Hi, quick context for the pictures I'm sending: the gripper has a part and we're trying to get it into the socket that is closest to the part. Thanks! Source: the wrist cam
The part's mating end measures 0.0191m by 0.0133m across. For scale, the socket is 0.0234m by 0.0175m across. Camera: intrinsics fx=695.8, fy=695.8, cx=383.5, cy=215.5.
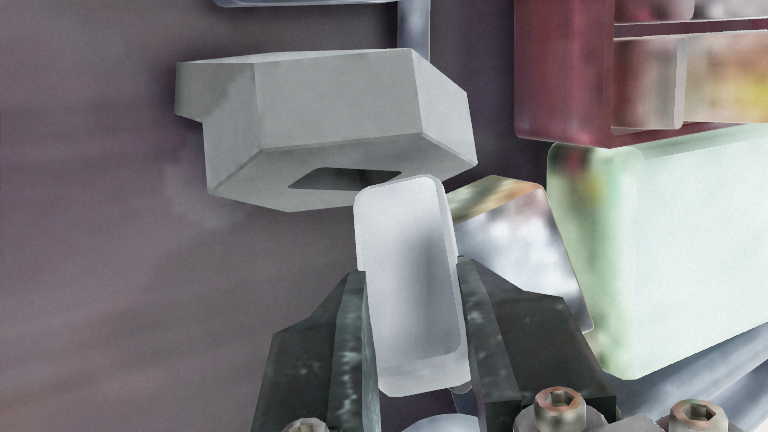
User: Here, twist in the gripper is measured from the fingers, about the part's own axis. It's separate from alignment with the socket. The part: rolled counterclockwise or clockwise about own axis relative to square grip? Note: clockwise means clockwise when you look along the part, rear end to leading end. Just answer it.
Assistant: Counterclockwise
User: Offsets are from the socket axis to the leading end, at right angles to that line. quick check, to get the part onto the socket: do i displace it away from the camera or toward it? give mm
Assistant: away from the camera, 15.4 mm
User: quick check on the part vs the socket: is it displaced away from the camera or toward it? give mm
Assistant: toward the camera, 15.4 mm
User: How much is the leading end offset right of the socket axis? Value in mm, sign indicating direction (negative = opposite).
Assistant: 12.3
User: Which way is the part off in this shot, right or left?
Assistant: It's off to the right.
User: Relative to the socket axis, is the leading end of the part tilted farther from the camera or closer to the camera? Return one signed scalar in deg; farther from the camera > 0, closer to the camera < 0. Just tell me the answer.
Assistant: 23.0
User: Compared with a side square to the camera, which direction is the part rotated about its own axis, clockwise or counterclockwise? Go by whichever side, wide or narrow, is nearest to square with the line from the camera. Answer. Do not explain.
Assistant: Counterclockwise
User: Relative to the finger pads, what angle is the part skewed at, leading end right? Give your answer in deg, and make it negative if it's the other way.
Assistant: 0.2
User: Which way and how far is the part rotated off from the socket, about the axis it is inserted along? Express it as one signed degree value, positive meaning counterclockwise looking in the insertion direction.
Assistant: +43.2°
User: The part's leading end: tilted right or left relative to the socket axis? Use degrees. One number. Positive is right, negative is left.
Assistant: 1.0
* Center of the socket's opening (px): [344, 180]
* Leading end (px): [401, 195]
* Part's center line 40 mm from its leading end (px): [424, 371]
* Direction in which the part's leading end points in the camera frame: [-0.09, -0.82, 0.57]
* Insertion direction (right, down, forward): [-0.12, -0.97, 0.20]
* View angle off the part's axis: 53.7 degrees
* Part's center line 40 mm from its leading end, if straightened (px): [426, 386]
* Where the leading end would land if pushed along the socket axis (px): [396, 154]
